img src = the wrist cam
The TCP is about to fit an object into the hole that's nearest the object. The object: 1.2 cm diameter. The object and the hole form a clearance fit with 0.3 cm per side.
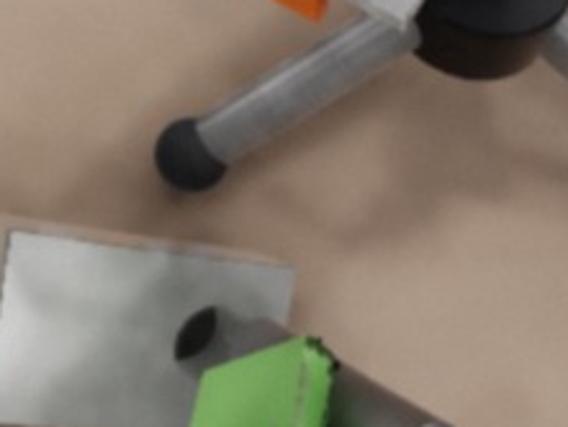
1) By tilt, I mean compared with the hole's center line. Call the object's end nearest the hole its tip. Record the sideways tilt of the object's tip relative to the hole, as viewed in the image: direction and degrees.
Left, 2°
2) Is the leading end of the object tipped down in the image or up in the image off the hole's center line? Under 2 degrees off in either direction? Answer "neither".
up
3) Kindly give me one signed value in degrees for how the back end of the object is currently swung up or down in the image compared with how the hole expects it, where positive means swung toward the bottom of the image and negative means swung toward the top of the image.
+5°
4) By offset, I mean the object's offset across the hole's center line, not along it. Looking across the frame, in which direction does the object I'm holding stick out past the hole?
To the right.
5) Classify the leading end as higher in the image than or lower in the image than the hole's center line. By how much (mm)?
higher, 5 mm
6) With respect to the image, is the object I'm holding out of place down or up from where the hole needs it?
up
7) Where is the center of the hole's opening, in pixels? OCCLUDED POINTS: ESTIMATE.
(215, 347)
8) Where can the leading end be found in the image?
(235, 329)
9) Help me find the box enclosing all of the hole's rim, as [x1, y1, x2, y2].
[174, 305, 255, 388]
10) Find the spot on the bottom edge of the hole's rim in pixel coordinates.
(215, 387)
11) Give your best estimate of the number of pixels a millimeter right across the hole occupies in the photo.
4.6
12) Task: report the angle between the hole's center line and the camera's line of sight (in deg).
28 degrees
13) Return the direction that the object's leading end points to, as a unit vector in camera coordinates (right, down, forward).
[-0.42, -0.04, 0.91]
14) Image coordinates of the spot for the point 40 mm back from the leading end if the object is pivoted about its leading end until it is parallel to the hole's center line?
(342, 391)
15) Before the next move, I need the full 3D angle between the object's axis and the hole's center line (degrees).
5 degrees
